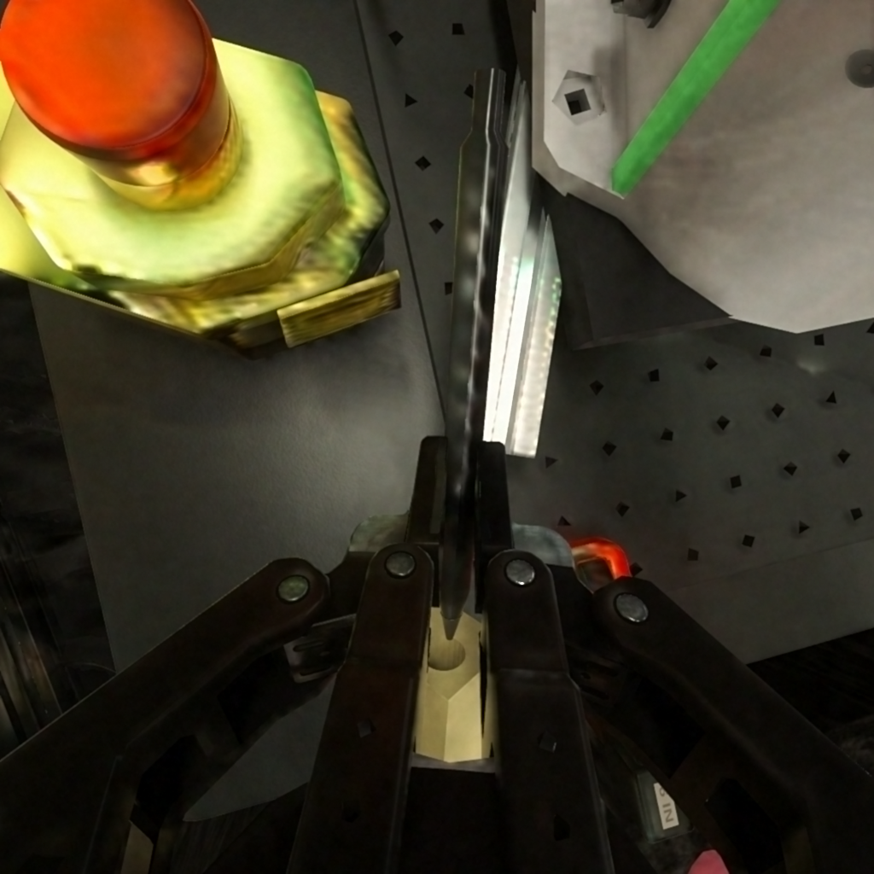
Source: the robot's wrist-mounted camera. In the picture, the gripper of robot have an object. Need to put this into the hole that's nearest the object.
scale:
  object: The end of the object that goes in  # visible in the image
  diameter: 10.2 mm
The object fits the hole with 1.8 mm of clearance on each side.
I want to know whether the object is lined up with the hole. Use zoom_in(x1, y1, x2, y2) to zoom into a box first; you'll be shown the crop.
zoom_in(370, 530, 530, 690)
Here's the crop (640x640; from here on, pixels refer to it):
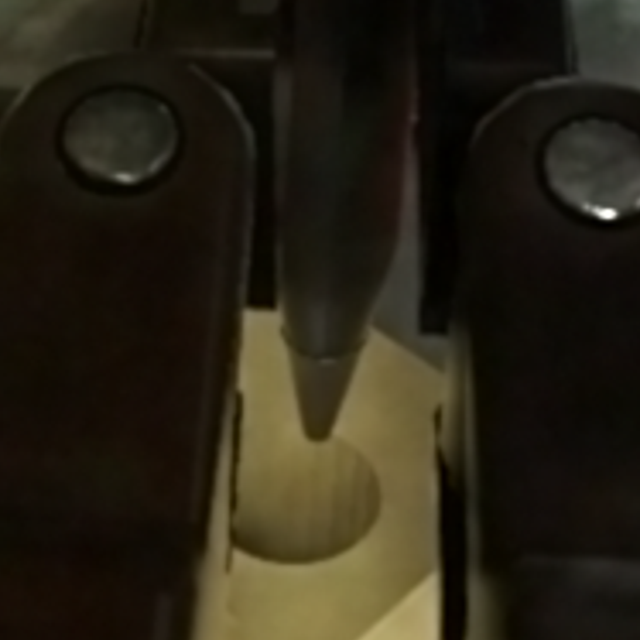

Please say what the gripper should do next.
Shift the object 0.0018 m to the left and 0.0031 m nearer to the camera. Then guide it straight in.
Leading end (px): (317,432)
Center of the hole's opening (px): (288,490)
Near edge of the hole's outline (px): (283,564)
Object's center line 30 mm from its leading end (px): (340,103)
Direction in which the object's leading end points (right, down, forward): [-0.05, 0.92, 0.39]
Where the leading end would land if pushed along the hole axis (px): (314,461)
